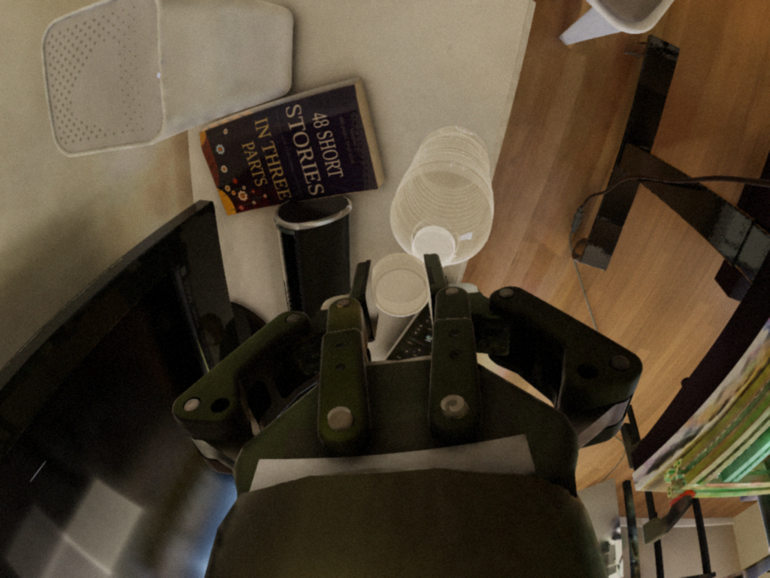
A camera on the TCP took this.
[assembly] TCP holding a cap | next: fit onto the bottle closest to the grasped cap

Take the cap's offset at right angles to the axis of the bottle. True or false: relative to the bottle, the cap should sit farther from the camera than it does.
False
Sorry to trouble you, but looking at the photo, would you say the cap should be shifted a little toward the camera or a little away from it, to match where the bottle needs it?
toward
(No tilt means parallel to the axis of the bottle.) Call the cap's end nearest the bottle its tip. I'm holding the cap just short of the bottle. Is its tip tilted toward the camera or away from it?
Away from the camera.
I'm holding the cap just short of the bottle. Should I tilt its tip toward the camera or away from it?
Toward the camera.
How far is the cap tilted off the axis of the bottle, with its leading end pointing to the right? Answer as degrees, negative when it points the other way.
-10
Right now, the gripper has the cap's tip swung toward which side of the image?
Left
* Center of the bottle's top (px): x=432, y=250
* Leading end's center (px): x=400, y=280
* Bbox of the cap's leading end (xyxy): [370, 252, 430, 305]
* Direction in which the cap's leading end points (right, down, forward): [0.03, -0.49, 0.87]
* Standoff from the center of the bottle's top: 0.023 m
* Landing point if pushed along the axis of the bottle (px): x=409, y=255
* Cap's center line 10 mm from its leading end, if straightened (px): x=396, y=292
